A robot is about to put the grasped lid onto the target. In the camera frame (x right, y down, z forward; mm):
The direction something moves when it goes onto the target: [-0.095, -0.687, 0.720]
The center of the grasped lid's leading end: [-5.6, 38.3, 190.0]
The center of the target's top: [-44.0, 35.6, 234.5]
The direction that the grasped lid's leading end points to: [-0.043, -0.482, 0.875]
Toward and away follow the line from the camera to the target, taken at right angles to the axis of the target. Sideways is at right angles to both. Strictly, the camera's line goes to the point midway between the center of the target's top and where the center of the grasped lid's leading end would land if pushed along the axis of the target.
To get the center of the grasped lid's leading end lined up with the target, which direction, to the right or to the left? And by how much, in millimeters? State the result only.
Left, 32.8 mm

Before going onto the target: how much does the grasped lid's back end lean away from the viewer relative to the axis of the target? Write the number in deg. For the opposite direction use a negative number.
-15

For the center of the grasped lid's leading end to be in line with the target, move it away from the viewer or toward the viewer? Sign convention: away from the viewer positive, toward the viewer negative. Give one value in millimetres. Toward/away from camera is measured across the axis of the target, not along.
31.2

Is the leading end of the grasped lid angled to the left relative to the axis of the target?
No
